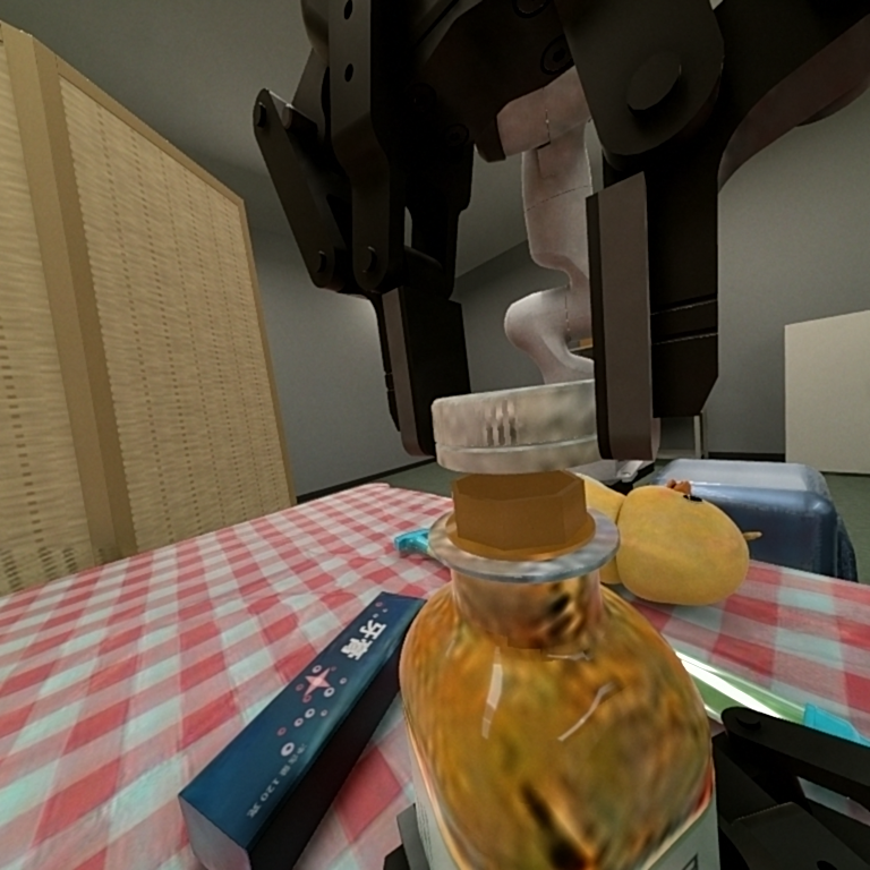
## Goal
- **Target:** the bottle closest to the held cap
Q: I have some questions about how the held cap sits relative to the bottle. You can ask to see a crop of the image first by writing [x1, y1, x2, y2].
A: [390, 330, 710, 650]
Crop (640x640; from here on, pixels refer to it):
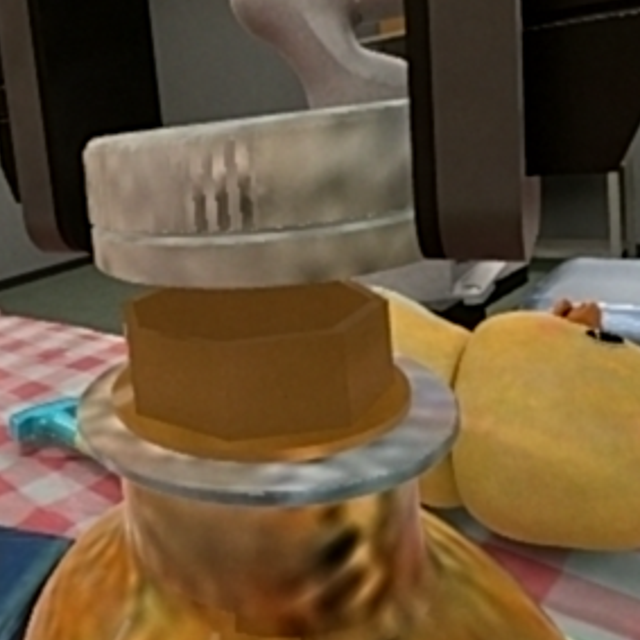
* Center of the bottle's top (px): [243, 300]
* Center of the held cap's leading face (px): [261, 244]
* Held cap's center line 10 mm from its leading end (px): [252, 151]
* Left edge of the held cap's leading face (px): [100, 257]
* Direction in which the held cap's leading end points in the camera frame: [0.12, 0.99, 0.11]
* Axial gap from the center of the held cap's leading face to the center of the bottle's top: 0.72 cm
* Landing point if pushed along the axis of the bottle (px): [267, 310]
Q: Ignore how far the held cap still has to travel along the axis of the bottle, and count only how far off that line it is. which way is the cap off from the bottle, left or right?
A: right
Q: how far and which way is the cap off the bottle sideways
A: 2.6 mm right
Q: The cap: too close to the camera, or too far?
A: Too close
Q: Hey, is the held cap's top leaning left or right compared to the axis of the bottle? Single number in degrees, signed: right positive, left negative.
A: 0.3
